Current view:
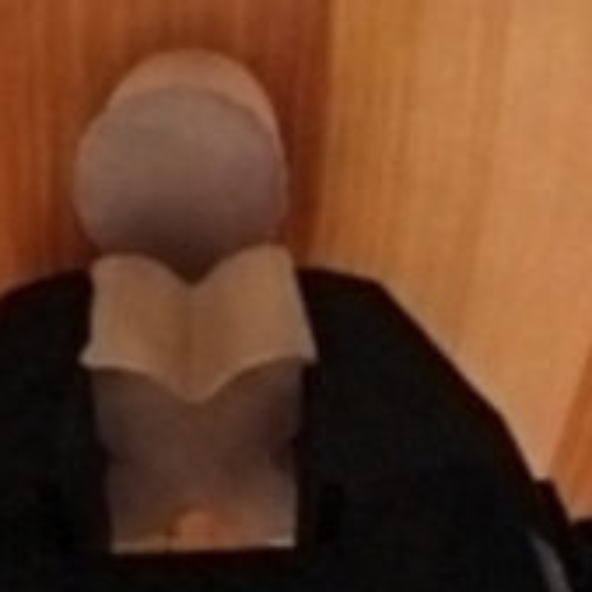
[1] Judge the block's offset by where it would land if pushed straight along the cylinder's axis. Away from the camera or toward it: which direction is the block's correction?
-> Toward the camera.
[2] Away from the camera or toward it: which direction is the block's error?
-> Away from the camera.
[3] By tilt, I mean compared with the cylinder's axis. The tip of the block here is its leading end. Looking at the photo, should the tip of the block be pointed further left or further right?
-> It should be pointed further right.
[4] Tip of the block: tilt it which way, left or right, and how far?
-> 4° to the right
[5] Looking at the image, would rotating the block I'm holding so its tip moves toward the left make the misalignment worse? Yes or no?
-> Yes
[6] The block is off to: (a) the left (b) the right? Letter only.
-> b
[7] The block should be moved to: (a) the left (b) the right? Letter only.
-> a
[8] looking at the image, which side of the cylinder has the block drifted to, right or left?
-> right
